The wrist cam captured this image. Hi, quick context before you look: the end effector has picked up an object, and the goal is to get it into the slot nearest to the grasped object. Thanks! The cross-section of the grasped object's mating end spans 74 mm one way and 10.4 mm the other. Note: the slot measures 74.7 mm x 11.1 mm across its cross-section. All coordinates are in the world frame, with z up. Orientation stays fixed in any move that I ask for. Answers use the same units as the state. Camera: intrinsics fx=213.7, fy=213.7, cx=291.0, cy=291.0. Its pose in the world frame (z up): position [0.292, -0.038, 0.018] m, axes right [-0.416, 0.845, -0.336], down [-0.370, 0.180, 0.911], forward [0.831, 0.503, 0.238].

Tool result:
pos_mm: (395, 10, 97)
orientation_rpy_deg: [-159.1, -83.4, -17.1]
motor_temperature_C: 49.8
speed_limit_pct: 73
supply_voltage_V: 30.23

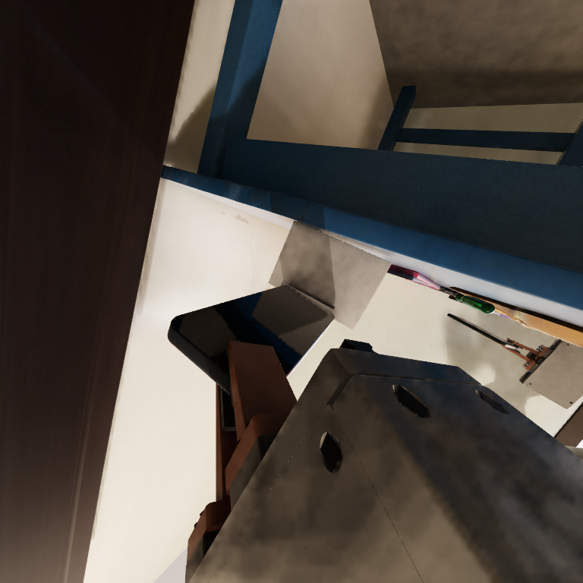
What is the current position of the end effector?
(395, 10, 97)
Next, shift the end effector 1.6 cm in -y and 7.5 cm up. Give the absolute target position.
(395, -6, 172)
